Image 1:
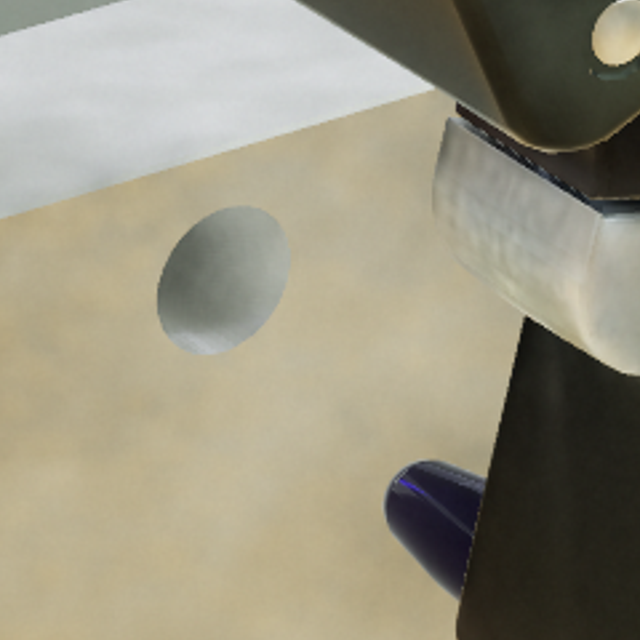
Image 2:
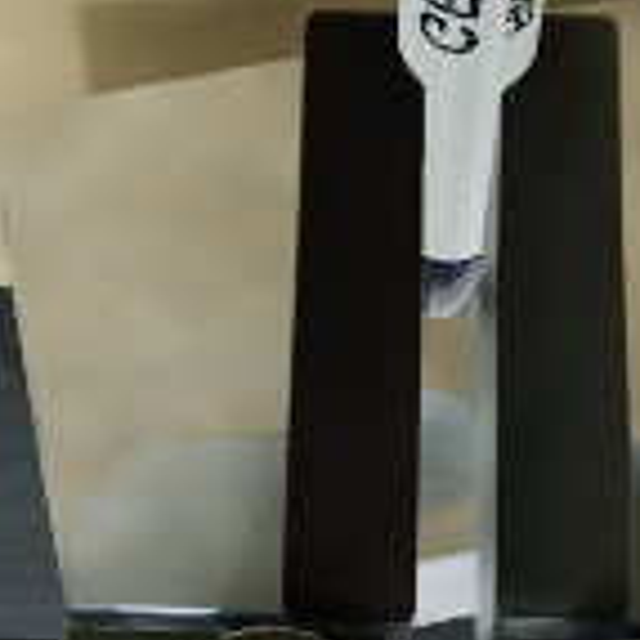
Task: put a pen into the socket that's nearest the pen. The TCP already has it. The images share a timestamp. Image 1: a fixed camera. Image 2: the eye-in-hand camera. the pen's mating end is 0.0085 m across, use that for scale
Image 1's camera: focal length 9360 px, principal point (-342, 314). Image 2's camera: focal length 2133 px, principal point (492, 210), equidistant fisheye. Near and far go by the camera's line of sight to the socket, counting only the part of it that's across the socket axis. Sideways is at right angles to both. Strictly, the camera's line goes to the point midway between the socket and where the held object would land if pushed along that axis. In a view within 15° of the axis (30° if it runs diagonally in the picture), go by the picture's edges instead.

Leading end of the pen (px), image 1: (409, 491)
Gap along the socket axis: 23.6 mm
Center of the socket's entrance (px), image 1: (223, 280)
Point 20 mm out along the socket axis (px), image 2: (432, 367)
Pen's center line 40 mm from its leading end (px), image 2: (471, 25)
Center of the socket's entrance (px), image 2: (425, 449)
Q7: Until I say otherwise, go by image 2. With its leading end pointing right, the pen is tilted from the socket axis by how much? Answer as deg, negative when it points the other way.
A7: -1
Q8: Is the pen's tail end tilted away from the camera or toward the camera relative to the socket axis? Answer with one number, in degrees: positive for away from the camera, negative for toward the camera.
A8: 0
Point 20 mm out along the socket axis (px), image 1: (397, 398)
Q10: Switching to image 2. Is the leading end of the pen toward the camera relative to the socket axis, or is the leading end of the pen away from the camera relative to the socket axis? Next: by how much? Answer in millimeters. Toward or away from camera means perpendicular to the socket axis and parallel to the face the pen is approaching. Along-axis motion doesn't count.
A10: Away, 4.9 mm
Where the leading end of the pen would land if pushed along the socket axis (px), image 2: (431, 395)
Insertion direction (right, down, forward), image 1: [-0.52, -0.39, 0.77]
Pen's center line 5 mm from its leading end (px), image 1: (453, 522)
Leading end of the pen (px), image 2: (440, 289)
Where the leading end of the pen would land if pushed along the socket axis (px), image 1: (203, 349)
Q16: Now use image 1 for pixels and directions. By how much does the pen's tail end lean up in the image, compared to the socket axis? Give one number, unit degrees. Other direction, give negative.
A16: 0
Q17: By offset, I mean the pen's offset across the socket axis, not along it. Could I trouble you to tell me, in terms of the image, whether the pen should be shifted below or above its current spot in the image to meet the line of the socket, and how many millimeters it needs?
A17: Above, 4.5 mm
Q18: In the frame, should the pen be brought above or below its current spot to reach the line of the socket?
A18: Above
